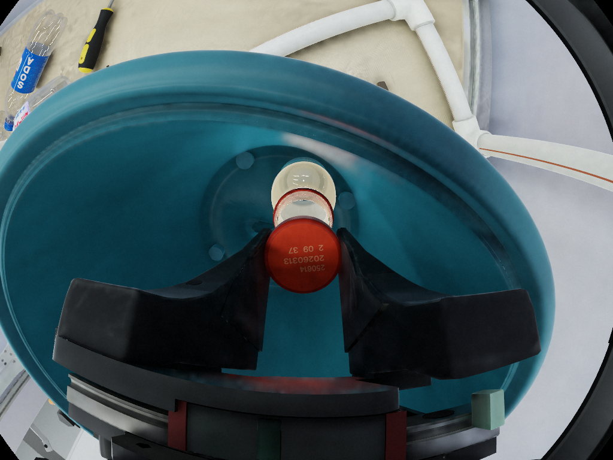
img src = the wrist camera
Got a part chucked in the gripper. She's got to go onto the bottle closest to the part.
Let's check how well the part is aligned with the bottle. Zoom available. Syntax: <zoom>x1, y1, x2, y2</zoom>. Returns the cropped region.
<zoom>230, 170, 390, 330</zoom>
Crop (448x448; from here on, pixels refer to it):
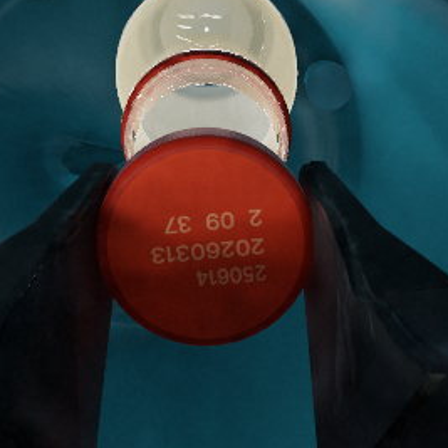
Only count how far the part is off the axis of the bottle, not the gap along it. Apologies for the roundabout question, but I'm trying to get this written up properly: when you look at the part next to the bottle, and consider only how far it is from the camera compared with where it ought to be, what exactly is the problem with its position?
It's too far from the camera
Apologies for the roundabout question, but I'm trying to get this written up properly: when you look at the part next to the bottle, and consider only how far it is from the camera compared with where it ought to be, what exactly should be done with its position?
Move it closer to the camera
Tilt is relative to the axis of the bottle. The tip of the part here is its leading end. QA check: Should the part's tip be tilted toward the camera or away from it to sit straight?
The tip should be tilted 12° toward the camera.
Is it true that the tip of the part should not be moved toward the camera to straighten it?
No
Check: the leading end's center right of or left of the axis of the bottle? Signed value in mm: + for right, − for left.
-0.1
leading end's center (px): (205, 230)
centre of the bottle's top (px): (205, 153)
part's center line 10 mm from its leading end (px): (205, 244)
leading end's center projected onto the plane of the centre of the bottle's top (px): (205, 178)
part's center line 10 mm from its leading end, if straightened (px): (205, 255)
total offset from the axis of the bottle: 6.0 mm
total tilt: 12 degrees
